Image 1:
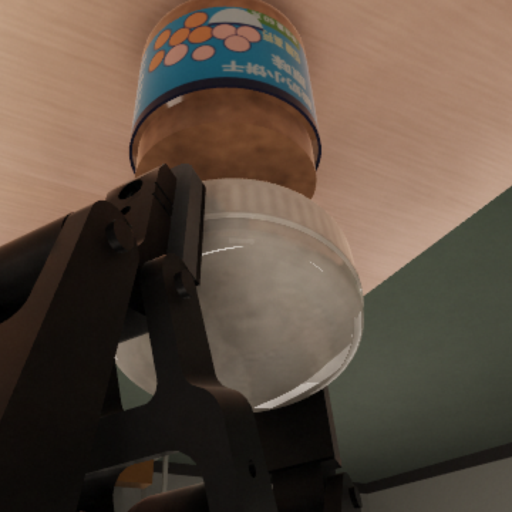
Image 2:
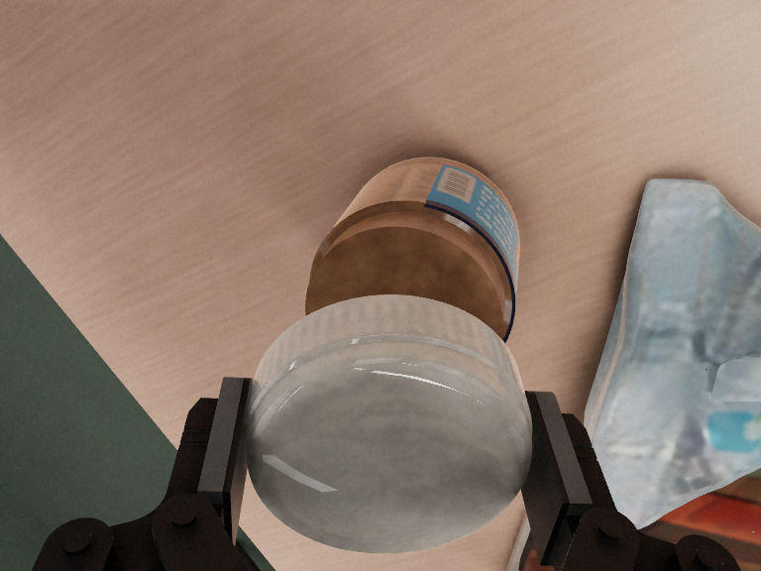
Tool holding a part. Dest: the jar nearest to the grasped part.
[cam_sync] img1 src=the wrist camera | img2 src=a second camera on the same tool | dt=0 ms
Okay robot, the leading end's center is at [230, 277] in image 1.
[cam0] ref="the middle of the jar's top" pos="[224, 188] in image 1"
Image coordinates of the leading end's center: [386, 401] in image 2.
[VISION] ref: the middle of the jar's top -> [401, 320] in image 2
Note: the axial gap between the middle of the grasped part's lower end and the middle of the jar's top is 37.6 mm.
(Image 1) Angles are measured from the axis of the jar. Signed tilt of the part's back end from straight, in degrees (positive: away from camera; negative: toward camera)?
-16°
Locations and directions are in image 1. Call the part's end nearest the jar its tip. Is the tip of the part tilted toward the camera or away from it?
away
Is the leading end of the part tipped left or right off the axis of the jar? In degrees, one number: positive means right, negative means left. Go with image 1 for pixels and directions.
0
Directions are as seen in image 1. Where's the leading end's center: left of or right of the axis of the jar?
Right
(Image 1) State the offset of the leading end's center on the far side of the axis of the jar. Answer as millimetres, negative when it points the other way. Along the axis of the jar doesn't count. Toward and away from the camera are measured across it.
-4.4
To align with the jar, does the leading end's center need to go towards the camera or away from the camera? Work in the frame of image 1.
Away
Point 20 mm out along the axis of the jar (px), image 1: [225, 236]
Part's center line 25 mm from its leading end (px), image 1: [232, 346]
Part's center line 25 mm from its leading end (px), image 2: [390, 477]
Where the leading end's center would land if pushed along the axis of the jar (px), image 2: [411, 331]
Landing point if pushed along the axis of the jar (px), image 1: [228, 180]
